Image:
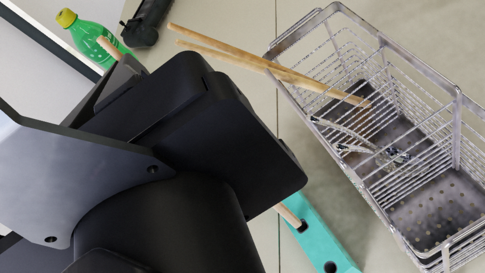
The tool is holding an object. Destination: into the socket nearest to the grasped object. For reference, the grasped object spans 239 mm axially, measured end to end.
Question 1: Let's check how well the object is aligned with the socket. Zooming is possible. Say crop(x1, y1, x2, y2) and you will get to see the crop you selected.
crop(250, 170, 350, 270)
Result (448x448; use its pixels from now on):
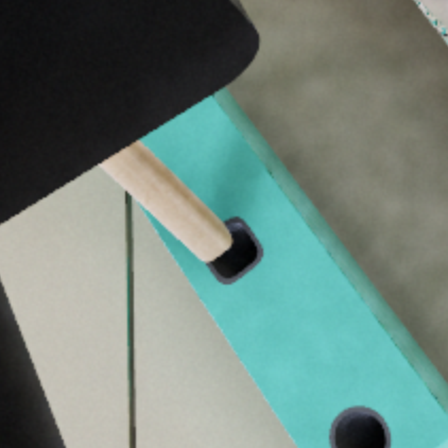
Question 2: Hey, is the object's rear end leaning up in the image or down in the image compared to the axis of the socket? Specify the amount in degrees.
9° up
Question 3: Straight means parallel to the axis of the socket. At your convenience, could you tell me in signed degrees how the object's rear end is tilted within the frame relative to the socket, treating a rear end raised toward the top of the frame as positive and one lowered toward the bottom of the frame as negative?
+9°
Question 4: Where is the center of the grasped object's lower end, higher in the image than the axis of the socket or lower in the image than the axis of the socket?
Higher
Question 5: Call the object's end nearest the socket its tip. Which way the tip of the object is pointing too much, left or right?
It points too much to the right.
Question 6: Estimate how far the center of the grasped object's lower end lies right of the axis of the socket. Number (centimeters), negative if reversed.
-0.3
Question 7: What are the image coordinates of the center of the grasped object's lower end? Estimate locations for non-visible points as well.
(212, 240)
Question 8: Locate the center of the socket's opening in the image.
(230, 250)
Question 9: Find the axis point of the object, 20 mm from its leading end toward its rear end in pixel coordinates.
(171, 202)
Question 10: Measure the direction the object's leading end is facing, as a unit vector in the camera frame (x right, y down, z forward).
[0.52, 0.56, 0.64]
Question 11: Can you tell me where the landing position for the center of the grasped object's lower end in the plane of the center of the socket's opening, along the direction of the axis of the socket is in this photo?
(218, 245)
